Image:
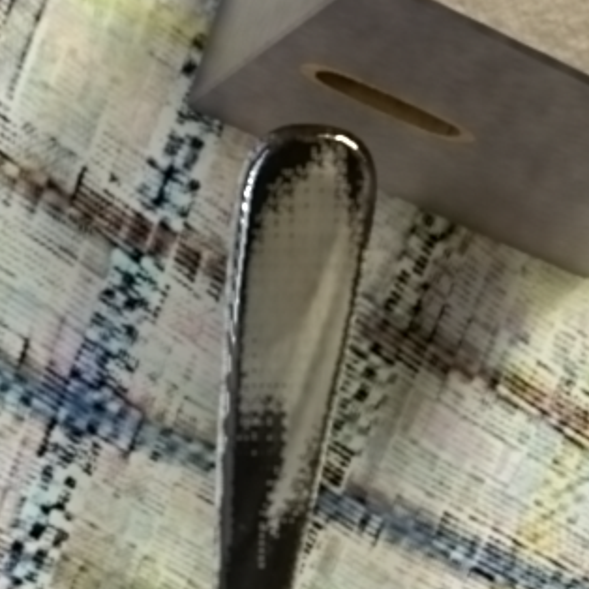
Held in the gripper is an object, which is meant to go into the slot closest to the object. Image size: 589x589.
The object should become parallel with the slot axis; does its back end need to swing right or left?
Left
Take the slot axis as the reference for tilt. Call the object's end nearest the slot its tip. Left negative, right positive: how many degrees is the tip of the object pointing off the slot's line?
-14°
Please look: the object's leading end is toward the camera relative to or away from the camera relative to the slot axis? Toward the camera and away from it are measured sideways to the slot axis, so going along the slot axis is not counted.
Away
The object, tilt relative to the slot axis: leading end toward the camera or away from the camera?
Toward
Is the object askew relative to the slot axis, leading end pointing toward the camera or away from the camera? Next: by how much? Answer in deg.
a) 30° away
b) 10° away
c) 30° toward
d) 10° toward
d
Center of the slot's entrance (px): (387, 104)
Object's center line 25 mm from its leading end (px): (289, 324)
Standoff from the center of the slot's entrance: 0.4 cm
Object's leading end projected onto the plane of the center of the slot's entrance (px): (328, 91)
